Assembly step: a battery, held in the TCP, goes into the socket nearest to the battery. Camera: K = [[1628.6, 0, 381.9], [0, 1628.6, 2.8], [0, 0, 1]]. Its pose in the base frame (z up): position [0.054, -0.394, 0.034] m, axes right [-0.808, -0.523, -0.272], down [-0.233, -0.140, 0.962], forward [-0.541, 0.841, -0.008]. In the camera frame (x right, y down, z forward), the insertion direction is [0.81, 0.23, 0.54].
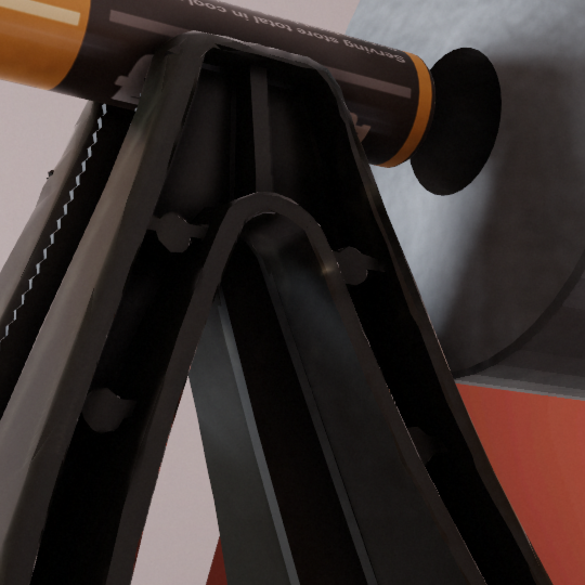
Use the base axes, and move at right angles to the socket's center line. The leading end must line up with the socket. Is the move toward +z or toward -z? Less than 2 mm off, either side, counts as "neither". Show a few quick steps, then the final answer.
Move toward the bottom of the picture ≈ -0.2 mm, along [0.00, -0.06, 1.00]
Move further from the camera ≈ -3.2 mm, along [0.00, 1.00, 0.06]
z: -0.2 × 1.0 + -3.2 × 0.06 = -0.4 mm
=> neither

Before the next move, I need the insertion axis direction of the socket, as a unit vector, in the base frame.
[-1.00, 0.00, 0.00]

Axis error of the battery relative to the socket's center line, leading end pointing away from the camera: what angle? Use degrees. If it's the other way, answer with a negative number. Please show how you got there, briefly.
If it were straight, the battery would be seen about 56° from end-on
It's seen about 56° from end-on
Its back end leans 56 - 56 = 0°
=> 0

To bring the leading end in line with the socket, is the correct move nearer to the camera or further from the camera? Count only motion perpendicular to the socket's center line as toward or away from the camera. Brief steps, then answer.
Leading end at [404, 111], socket at [452, 120]
Gap along the axis ≈ 2.9 mm
Pushed straight in, it lands at [431, 118]
Its miss has a component of 21.6 px further from the camera
Scale that way ≈ 6.73 px/mm
Offset = 21.6 / 6.73 = 3.2 mm
=> Nearer
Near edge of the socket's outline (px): [498, 131]
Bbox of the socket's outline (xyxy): [408, 47, 501, 195]
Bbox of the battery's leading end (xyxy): [370, 55, 439, 169]
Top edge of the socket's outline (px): [470, 47]
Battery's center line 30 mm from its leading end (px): [91, 33]
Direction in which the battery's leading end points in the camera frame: [0.81, 0.24, 0.54]
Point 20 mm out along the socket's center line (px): [255, 72]
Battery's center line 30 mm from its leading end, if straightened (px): [92, 35]
